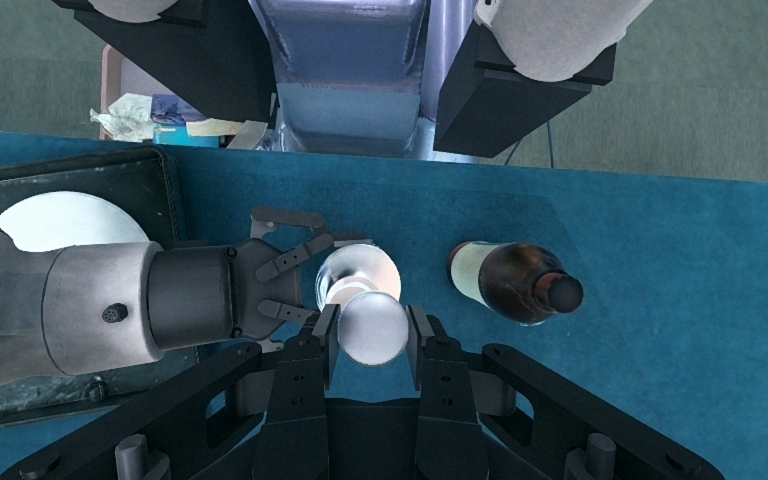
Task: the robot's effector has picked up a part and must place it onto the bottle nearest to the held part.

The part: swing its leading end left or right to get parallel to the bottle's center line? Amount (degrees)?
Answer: 1 deg left

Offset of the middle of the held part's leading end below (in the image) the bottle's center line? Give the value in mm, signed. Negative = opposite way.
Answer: +5

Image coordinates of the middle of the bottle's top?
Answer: (352, 311)

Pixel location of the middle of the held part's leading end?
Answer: (373, 321)

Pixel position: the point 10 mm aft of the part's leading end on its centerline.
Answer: (373, 327)

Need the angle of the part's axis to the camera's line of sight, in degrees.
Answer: 15

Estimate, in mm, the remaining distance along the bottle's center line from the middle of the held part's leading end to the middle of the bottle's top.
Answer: Can't tell exactly from nearly end-on: probably 0 to 13 mm. A side view would settle it.

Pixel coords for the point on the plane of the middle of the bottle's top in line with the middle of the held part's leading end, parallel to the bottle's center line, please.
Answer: (373, 319)

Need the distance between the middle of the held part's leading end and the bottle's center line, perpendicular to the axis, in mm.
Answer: 11
